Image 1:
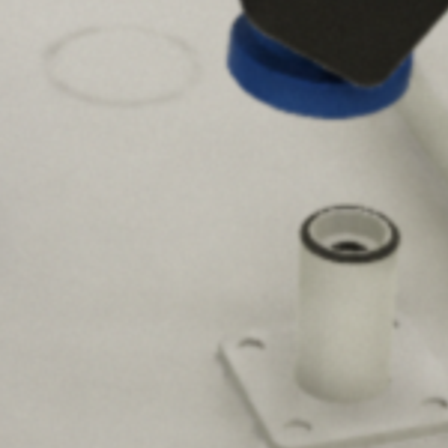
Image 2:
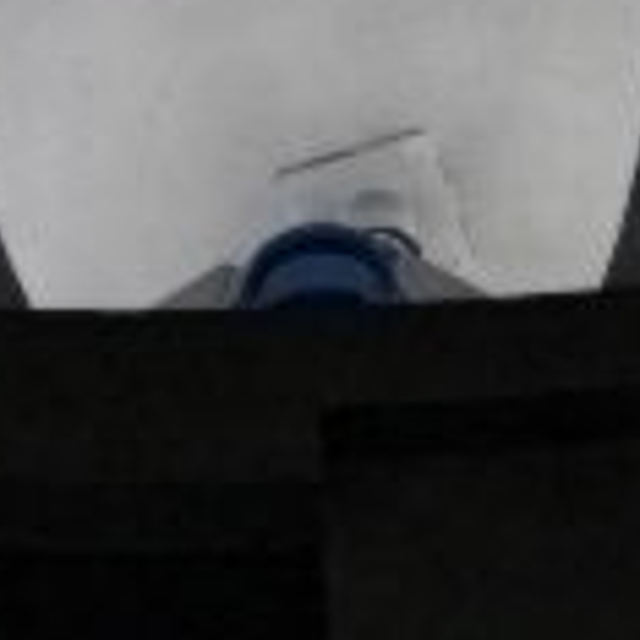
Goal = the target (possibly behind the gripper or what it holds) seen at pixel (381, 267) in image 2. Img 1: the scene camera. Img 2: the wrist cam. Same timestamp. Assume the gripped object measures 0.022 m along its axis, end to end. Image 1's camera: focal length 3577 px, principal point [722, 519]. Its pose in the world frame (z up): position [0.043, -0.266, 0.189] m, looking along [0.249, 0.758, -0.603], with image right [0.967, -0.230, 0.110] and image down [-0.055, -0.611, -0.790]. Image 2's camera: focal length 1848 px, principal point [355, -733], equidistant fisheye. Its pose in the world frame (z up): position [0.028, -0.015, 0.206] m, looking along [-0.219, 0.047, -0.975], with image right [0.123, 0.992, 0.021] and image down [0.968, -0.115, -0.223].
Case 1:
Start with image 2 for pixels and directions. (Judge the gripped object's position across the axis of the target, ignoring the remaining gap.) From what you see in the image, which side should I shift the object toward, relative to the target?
The right

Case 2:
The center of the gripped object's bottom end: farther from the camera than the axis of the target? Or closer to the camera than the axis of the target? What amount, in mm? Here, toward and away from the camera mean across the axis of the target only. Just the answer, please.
3.9 mm closer

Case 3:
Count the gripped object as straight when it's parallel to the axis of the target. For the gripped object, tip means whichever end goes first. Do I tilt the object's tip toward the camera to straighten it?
No.

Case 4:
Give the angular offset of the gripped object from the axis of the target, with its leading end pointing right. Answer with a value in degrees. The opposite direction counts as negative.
-0.9
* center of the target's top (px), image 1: [350, 230]
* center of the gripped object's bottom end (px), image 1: [318, 74]
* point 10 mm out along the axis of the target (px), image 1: [356, 129]
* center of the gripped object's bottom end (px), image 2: [321, 293]
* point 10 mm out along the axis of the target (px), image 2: [385, 298]
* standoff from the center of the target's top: 18.6 mm
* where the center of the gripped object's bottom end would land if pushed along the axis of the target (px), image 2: [320, 234]
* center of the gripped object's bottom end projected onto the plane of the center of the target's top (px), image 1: [308, 269]
